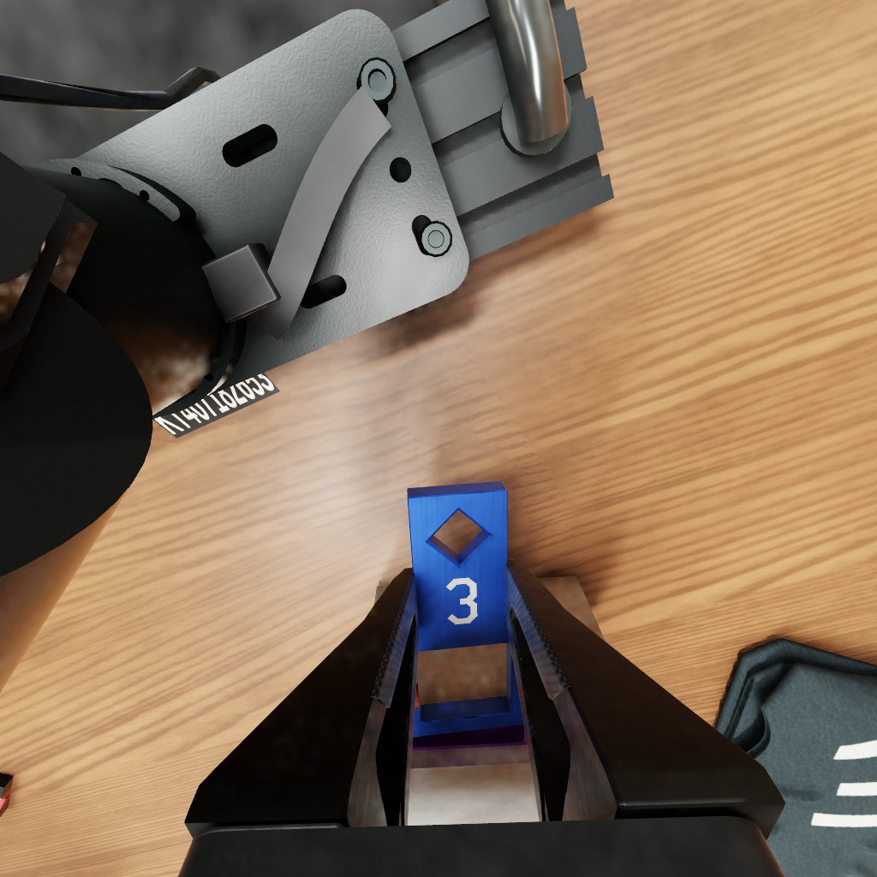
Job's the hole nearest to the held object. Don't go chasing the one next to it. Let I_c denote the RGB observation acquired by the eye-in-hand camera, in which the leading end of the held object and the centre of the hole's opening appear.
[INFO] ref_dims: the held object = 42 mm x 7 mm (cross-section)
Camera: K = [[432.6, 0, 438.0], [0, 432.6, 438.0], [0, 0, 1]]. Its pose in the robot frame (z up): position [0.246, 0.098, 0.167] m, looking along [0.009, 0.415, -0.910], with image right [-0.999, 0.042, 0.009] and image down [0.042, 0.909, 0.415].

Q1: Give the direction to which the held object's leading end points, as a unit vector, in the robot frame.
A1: [0.00, 0.99, 0.14]

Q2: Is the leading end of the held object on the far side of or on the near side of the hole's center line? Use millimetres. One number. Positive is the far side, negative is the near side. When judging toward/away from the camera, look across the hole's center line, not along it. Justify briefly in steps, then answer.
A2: Leading end at [465, 722], hole at [464, 732]
Gap along the axis ≈ 4.9 mm
Pushed straight in, it lands at [465, 731]
Its miss has a component of 1.6 px to the far side
Scale that way ≈ 3.0 px/mm
Offset = 1.6 / 3.0 = 0.5 mm
Answer: 0.5

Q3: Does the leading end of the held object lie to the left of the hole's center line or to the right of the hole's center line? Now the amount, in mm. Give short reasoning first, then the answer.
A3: Leading end at [465, 722], hole at [464, 732]
Gap along the axis ≈ 4.9 mm
Pushed straight in, it lands at [465, 731]
Its miss has a component of 0.8 px right
Scale that way ≈ 2.9 px/mm
Offset = 0.8 / 2.9 = 0.3 mm
Answer: Right, 0.3 mm

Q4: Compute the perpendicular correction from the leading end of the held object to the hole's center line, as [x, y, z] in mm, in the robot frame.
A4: [0.3, 0.0, 0.5]

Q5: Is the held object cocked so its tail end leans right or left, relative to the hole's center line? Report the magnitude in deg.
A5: Left, 1°

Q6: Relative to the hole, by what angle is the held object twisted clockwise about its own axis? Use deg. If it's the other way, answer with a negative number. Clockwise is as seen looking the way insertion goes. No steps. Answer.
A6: -4

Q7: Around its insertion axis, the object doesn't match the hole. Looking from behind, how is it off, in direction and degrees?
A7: Counter-clockwise by 4°

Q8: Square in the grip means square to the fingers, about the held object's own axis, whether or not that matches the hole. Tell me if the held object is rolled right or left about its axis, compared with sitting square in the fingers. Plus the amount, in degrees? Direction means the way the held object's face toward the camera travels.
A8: Right, 5°

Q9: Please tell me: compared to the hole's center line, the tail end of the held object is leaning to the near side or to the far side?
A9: Far side

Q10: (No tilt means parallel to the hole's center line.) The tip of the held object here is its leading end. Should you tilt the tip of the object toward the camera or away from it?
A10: away
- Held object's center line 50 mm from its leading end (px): [460, 596]
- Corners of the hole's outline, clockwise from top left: [403, 724], [524, 718], [529, 741], [402, 748]
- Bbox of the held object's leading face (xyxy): [403, 706, 528, 738]
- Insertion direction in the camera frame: [0.04, 0.91, 0.42]
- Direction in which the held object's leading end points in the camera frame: [0.05, 0.96, 0.29]
